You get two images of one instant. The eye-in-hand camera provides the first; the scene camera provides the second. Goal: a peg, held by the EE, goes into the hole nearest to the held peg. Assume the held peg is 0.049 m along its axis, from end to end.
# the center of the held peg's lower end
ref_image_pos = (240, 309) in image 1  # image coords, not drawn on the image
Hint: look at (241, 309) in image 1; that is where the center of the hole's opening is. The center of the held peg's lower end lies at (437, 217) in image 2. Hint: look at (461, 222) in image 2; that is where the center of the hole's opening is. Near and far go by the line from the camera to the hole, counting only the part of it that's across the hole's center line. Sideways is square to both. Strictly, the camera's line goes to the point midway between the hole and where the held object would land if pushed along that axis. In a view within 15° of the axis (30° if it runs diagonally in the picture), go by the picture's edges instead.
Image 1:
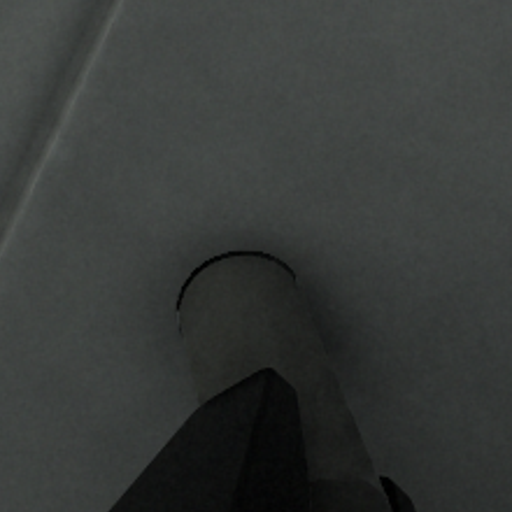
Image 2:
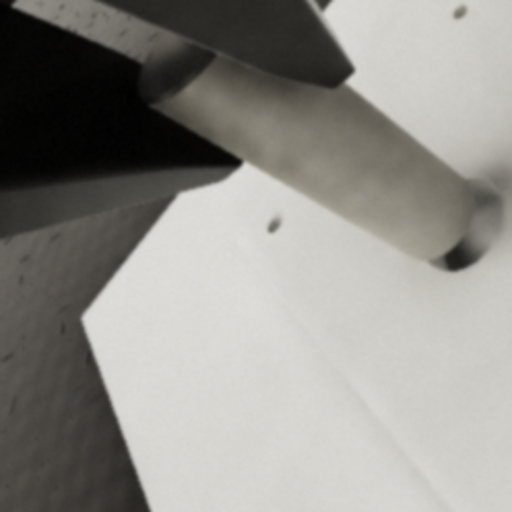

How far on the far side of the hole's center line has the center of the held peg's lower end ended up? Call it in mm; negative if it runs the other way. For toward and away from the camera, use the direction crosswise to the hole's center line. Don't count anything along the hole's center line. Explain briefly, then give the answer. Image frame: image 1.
Image 1: leading end at (240, 309), hole at (241, 309)
Image 2: leading end at (437, 217), hole at (461, 222)
Let g be the gap along the axis, d the offset away from image 1's camera, and s the offset to the right in image 1
s ≈ -0.1 mm
In image 1 it looks 0.0 mm out along the axis: 0.48 g + 0.88 d = 0.0
In image 2 it looks 3.9 mm out along the axis: 0.69 g - 0.56 d + 0.46 s = 3.9
Solving: g = 4.0 mm, d = -2.2 mm
Answer: -2.2

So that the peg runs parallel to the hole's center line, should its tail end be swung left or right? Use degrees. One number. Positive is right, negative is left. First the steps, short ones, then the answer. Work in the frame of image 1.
Leading end at (240, 309)
10 mm back along its center line: (252, 347)
If it were straight, that would be at (251, 347)
The difference has a component of 1.6 px right
At about 8.11 px/mm, that's 1.6 / 8.11 = 0.2 mm
Its tail end leans asin(0.2 / 10) = 1° that way, so its leading end points left
Answer: -1
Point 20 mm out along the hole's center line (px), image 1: (263, 387)
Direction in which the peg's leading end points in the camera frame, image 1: [-0.19, -0.39, 0.90]
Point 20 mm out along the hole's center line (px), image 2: (385, 171)
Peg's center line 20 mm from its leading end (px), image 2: (357, 162)
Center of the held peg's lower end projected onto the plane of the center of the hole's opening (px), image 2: (450, 225)
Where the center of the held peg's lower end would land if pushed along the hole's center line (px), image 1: (236, 295)

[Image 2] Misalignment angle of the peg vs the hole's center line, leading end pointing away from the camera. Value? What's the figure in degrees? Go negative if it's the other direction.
-1
